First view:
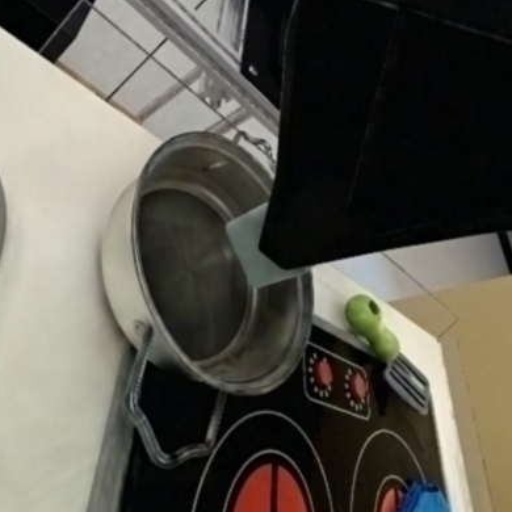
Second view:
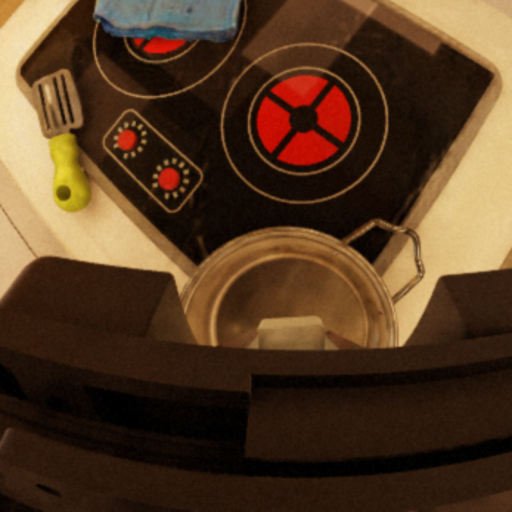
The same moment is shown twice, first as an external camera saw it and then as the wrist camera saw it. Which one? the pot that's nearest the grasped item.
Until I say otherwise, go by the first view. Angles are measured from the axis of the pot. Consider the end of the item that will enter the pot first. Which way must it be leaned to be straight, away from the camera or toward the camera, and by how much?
Toward the camera, 7°
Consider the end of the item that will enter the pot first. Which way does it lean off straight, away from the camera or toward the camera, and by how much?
Away from the camera, 7°
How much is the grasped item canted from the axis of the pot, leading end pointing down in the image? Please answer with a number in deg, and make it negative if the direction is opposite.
2
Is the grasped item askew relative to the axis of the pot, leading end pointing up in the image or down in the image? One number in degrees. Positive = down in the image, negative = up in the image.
2
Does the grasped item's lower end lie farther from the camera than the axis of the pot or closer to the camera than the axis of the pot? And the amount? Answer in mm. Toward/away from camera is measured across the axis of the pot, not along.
7 mm closer
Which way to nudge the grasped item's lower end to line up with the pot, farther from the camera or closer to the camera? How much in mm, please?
7 mm farther
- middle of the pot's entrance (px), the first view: (241, 251)
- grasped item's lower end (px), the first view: (256, 247)
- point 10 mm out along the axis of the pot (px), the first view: (260, 244)
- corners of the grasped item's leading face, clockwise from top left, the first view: (220, 226), (261, 207), (289, 266), (251, 291)
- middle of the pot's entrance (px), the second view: (280, 340)
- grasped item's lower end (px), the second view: (292, 345)
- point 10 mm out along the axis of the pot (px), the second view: (277, 344)
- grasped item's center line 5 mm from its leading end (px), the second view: (292, 348)
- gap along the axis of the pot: 13 mm
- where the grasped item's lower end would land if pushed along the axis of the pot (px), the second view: (296, 339)
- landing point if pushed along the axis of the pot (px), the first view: (231, 256)
